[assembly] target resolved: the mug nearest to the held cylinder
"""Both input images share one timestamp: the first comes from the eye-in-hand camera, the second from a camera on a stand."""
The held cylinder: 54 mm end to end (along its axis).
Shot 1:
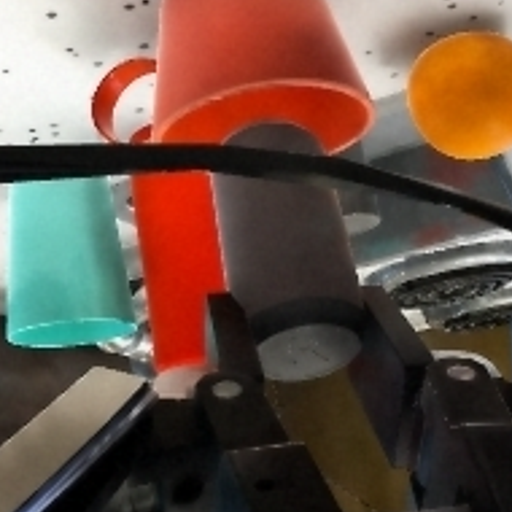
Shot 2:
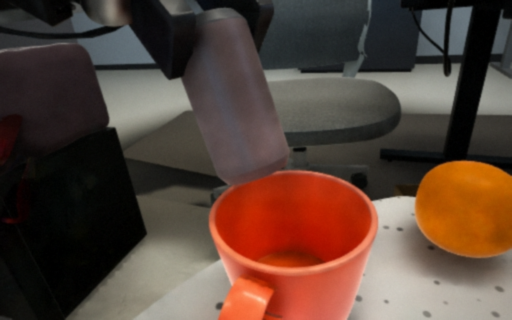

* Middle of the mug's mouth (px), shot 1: (264,133)
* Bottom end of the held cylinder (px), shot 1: (265,153)
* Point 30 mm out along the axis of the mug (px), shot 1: (283,245)
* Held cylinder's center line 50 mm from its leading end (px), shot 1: (301,336)
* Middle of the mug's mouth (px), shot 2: (291,209)
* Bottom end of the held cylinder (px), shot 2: (257,172)
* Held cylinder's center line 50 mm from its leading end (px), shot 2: (208,35)
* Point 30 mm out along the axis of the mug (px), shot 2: (288,130)
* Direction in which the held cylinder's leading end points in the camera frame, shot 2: [0.33, 0.93, 0.16]
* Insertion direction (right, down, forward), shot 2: [0.08, 0.90, 0.43]
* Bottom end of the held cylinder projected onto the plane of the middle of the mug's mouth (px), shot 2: (259,198)
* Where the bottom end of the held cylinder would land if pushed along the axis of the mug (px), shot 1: (258,111)

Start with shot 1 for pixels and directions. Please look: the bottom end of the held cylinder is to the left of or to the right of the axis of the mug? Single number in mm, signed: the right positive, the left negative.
-0.6

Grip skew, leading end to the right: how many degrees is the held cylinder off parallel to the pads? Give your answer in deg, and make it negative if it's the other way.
-1

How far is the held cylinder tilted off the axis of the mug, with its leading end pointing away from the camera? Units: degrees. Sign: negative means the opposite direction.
21

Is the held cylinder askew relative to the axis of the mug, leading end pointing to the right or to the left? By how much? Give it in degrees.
Left, 2°

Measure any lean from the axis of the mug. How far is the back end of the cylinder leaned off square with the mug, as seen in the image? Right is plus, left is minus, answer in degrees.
2°

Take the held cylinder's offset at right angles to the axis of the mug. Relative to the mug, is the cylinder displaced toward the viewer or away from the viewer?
Toward the viewer

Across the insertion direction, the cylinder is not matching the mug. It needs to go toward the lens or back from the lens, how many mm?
Back from the lens, 14.1 mm.

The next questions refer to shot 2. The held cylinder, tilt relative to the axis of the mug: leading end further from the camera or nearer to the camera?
Nearer

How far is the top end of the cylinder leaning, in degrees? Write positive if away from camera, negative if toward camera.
+15°
